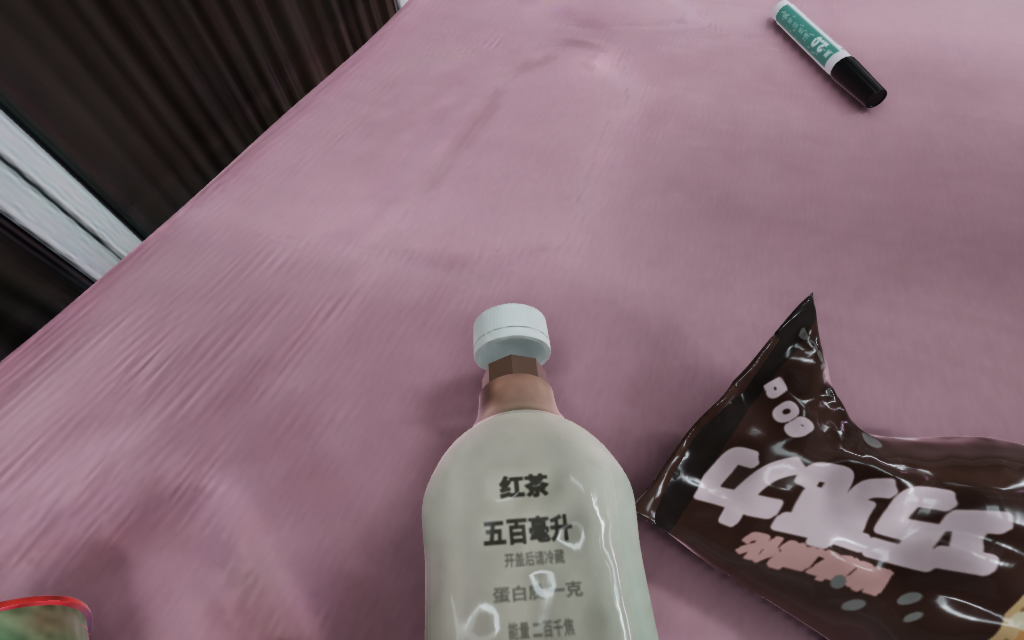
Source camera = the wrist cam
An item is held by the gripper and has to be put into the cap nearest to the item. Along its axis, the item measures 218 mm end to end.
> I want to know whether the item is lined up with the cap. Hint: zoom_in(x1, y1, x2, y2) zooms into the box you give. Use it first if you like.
zoom_in(320, 190, 650, 520)
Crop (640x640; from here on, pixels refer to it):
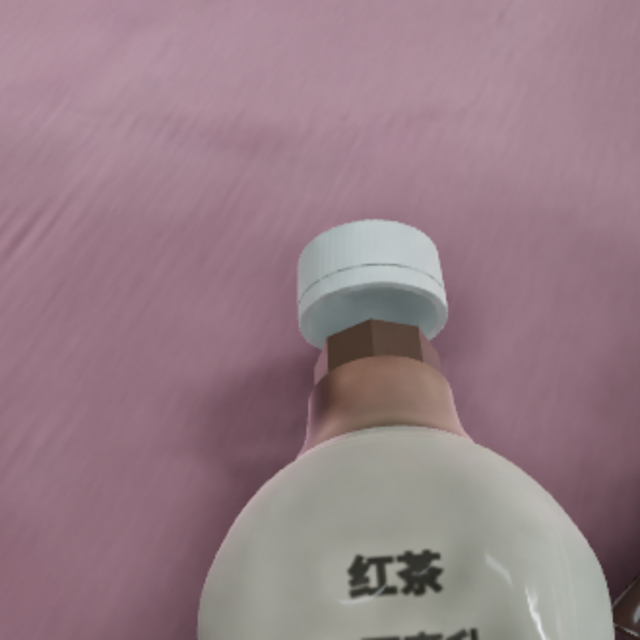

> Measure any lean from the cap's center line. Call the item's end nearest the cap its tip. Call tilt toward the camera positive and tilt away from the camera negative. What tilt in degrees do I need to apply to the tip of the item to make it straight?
+14°

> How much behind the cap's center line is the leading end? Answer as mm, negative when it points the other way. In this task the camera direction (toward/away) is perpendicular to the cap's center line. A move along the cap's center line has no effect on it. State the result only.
3.7

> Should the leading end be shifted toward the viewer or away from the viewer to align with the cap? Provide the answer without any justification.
Toward

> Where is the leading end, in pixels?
[376, 361]

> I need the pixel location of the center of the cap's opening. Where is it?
[373, 322]

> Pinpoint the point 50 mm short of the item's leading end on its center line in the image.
[398, 595]

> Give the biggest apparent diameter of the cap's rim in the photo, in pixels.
130 px

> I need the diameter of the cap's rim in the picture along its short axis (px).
65 px

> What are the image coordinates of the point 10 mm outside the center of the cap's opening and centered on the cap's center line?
[377, 365]

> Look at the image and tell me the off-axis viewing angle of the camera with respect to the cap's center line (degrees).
60°

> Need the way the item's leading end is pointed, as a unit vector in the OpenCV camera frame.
[-0.07, -0.66, 0.75]

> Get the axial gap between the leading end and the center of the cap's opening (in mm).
7.1 mm

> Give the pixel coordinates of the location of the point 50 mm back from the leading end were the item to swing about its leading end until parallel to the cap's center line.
[400, 620]

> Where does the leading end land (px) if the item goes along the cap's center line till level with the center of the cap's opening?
[373, 331]
